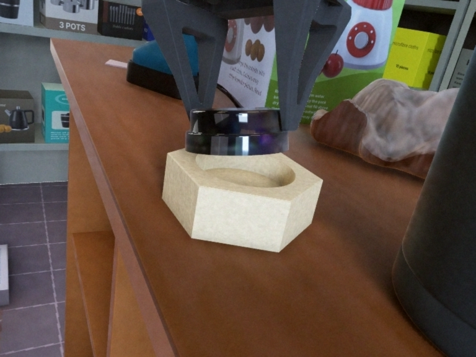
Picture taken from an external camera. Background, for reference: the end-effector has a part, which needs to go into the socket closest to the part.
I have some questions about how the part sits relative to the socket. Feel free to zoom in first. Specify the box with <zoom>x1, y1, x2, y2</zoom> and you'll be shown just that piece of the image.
<zoom>110, 90, 350, 330</zoom>
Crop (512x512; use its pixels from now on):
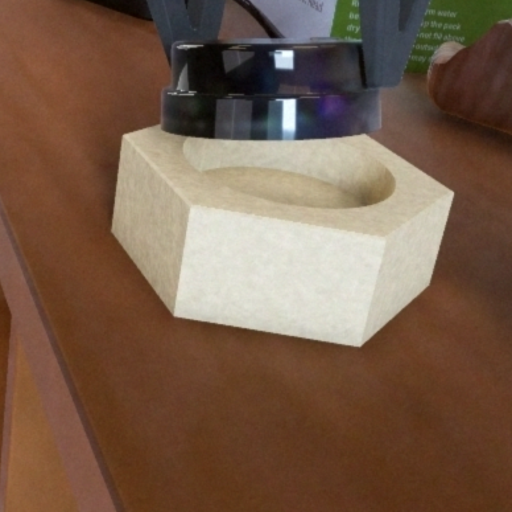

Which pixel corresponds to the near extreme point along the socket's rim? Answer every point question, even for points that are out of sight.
(283, 203)

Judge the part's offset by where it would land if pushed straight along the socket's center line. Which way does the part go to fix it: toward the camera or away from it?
Away from the camera, 8 mm.

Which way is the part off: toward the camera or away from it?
Toward the camera, 8 mm.

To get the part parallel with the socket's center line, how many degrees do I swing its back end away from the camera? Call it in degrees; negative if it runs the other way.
-10.6

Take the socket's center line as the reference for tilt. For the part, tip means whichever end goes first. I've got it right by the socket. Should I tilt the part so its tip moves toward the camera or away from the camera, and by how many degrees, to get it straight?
Tip away from the camera, 10.6°

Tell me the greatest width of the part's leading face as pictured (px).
221

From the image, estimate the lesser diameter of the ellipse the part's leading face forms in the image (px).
27

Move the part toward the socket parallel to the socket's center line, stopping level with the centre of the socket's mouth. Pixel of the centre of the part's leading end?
(263, 166)

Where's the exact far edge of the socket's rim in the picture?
(295, 129)

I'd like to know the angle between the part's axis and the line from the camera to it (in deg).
83.0

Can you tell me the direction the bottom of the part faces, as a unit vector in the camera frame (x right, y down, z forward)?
[0.00, 0.98, 0.19]

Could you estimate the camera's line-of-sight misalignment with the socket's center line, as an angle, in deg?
70.1

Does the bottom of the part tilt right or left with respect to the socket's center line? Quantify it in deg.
10.8° right

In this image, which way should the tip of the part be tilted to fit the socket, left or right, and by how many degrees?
Left, 10.8 degrees

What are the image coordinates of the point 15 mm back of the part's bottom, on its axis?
(270, 72)

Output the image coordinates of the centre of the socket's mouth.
(290, 162)

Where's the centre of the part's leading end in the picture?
(271, 125)
